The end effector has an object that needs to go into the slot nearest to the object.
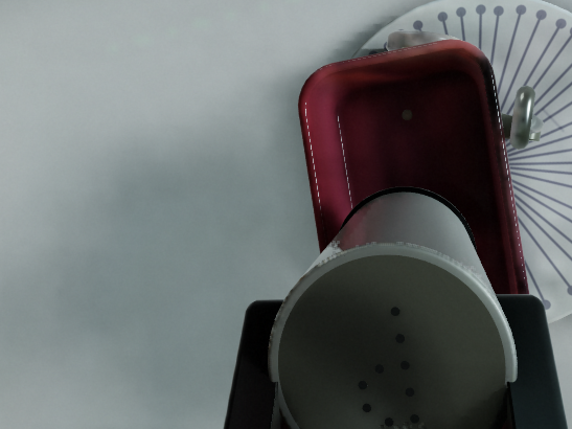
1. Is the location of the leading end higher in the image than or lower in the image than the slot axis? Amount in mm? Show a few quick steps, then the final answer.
Leading end at [404, 256], slot at [416, 252]
Gap along the axis ≈ 4.3 mm
Pushed straight in, it lands at [407, 253]
Its miss has a component of 1.2 px down in the image
Scale that way ≈ 4.02 px/mm
Offset = 1.2 / 4.02 = 0.3 mm
Final answer: 0.3 mm lower
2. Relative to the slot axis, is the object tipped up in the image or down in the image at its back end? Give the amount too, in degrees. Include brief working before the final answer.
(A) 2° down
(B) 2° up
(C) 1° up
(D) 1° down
Leading end at [404, 256]
50 mm back along its center line: [397, 306]
If it were straight, that would be at [358, 292]
The difference has a component of 12.0 px down in the image
At about 5.75 px/mm, that's 12.0 / 5.75 = 2.1 mm
Its back end leans asin(2.1 / 50) = 2° that way, so its leading end points up in the image
Final answer: A
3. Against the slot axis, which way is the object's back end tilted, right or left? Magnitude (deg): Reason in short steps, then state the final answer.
Leading end at [404, 256]
50 mm back along its center line: [397, 306]
If it were straight, that would be at [358, 292]
The difference has a component of 38.8 px right
At about 5.68 px/mm, that's 38.8 / 5.68 = 6.8 mm
Its back end leans asin(6.8 / 50) = 8° that way, so its leading end points left
Final answer: 8° right
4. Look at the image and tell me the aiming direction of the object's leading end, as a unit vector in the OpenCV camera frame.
[0.13, -0.06, 0.99]
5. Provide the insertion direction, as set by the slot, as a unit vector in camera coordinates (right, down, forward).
[0.26, -0.02, 0.96]
